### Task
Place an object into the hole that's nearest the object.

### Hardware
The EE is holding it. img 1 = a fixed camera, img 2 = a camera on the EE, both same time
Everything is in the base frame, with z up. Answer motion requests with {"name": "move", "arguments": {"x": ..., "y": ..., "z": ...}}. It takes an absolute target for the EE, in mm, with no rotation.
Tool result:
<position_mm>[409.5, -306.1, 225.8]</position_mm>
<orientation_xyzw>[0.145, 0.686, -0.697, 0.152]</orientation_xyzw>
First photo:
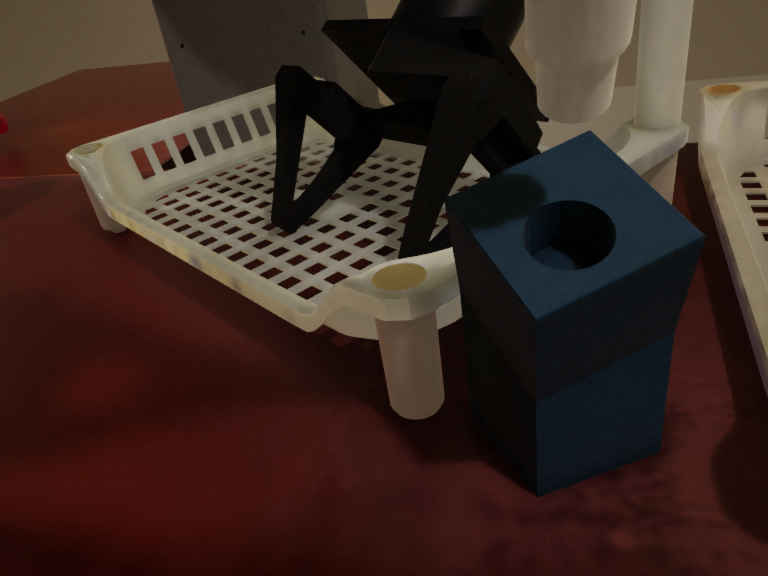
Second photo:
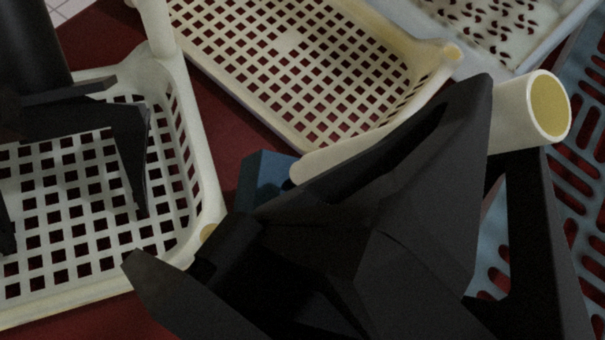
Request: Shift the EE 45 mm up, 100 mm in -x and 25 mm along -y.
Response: {"name": "move", "arguments": {"x": 309.5, "y": -331.1, "z": 270.8}}
